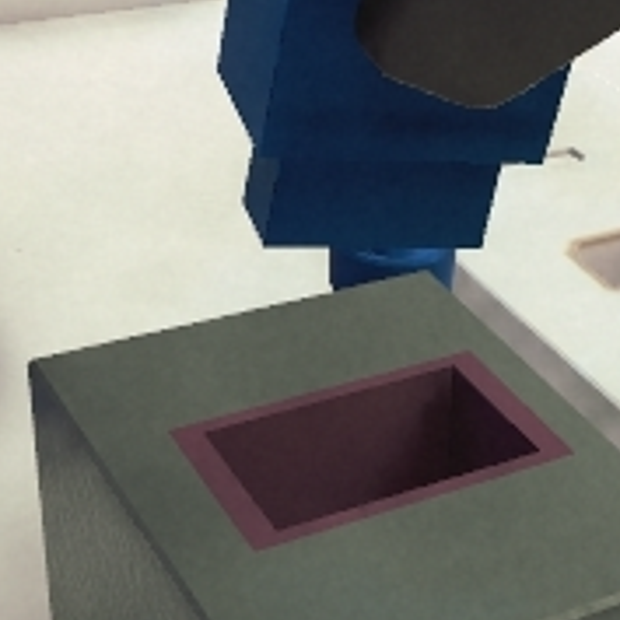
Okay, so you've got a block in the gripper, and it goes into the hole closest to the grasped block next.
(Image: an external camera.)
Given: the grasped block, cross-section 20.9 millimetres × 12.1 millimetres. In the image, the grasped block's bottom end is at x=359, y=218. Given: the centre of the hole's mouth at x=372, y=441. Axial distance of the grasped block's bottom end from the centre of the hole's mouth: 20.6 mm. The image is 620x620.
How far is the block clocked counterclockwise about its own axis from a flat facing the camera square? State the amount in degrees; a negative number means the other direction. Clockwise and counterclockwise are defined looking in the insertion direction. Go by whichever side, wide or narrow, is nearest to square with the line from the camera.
25
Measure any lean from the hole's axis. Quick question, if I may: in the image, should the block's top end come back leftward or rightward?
It should come back 10° leftward.
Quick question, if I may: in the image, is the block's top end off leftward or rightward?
It is off 10° rightward.
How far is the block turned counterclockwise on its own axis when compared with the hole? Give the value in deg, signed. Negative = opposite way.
-8
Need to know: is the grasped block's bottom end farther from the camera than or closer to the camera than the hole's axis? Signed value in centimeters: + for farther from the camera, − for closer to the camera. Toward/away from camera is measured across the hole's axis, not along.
-0.1
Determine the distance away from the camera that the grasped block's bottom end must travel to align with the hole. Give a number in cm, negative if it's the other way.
0.1
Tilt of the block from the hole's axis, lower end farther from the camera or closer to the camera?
farther
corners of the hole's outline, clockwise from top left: x=199, y=431, x=454, y=365, x=542, y=452, x=276, y=531
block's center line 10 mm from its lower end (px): x=386, y=97
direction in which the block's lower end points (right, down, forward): [-0.27, 0.80, 0.54]
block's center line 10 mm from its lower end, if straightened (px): x=362, y=91
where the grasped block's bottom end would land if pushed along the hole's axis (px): x=353, y=449
